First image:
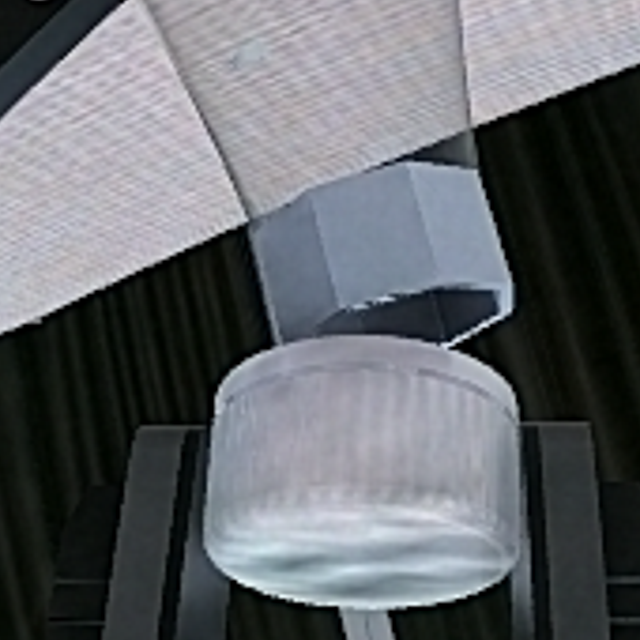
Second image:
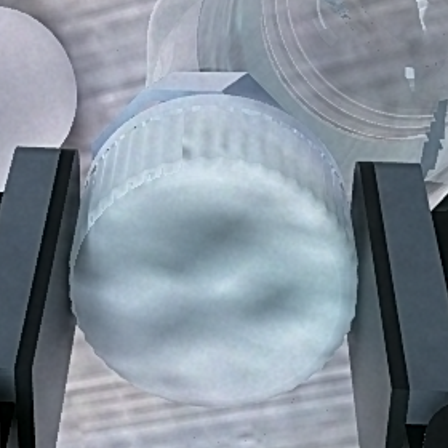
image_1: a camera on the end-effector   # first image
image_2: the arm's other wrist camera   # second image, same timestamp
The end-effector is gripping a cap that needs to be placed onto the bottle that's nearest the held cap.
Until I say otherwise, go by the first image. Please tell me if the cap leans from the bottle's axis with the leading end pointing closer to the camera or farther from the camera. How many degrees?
16° farther
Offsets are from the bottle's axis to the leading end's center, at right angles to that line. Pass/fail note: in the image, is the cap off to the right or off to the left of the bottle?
Off to the left
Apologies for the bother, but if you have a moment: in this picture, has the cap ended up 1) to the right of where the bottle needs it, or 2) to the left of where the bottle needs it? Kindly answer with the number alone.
2
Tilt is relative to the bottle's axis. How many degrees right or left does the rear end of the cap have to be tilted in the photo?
14° right.
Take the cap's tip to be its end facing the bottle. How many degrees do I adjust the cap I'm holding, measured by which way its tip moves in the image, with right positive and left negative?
-14°
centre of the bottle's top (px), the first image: (401, 329)
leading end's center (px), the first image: (366, 411)
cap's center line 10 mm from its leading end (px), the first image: (364, 499)
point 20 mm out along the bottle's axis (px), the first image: (450, 510)
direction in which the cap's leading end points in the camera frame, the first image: [0.02, -0.92, 0.39]
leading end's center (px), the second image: (214, 212)
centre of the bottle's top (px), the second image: (185, 187)
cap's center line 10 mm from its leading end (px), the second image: (213, 259)
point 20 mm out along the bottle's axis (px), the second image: (135, 232)
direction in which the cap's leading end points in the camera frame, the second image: [0.07, -0.37, 0.93]
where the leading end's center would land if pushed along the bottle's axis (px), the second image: (230, 195)
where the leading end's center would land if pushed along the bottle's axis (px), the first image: (348, 341)
